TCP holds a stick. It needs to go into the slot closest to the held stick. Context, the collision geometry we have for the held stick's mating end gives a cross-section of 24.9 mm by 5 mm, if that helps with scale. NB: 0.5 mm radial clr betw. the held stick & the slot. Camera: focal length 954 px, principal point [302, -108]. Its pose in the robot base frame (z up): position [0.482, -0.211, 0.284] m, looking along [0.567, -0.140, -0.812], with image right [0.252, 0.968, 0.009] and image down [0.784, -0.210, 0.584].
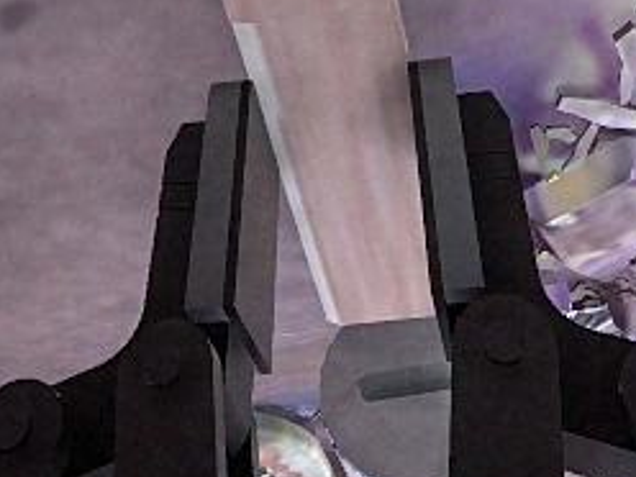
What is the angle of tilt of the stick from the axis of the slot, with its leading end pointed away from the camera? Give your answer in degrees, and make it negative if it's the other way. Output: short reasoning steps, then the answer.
Leading end at [392, 308]
50 mm back along its center line: [344, 121]
If it were straight, that would be at [329, 139]
The difference has a component of 11.6 px away from the camera
At about 4.81 px/mm, that's 11.6 / 4.81 = 2.4 mm
Its tail end leans asin(2.4 / 50) = 3° that way, so its leading end points toward the camera
Answer: -3
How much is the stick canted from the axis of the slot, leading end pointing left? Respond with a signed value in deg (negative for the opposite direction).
+4
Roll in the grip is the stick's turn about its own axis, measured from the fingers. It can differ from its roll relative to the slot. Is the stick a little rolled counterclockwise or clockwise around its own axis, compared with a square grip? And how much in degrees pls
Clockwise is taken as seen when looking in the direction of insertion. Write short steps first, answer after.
Across its leading end, its midline runs from [327, 314] to [458, 301]
Square in the fingers, that would run from [327, 313] to [458, 302]
So it's rolled about 1° counterclockwise
Answer: Counterclockwise, 1 degree
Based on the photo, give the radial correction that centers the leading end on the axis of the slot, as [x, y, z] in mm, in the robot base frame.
[0.0, -1.9, -4.2]
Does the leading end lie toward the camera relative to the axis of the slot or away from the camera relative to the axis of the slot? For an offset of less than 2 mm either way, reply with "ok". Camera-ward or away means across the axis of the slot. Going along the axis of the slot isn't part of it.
Toward
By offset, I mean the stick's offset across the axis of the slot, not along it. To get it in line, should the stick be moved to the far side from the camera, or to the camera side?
To the far side from the camera, 4.5 mm.
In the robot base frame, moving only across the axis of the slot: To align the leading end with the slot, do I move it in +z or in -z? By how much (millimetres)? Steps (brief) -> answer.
Move right ≈ -0.8 mm, along [0.00, 0.97, -0.25]
Move away from the camera ≈ 4.5 mm, along [0.00, -0.25, -0.97]
z: -0.8 × -0.25 + 4.5 × -0.97 = -4.2 mm
Answer: -z, 4.2 mm
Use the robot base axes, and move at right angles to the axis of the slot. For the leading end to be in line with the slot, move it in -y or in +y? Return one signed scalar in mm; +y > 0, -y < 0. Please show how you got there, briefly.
Move right ≈ -0.8 mm, along [0.00, 0.97, -0.25]
Move away from the camera ≈ 4.5 mm, along [0.00, -0.25, -0.97]
y: -0.8 × 0.97 + 4.5 × -0.25 = -1.9 mm
Answer: -1.9
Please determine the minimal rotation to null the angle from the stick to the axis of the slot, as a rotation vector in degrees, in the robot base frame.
[0, 4, 3]
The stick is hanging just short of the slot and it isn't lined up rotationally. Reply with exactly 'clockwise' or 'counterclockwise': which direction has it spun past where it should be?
clockwise
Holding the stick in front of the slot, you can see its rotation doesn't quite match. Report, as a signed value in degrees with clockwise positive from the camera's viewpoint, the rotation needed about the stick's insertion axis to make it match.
-2 degrees
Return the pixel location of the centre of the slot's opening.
[415, 380]
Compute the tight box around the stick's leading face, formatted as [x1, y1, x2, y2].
[327, 291, 457, 324]
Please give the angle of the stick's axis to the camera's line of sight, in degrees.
35 degrees
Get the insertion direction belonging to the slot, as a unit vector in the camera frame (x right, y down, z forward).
[0.25, 0.78, 0.57]
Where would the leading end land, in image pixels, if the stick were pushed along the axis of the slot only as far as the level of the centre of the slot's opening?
[426, 399]
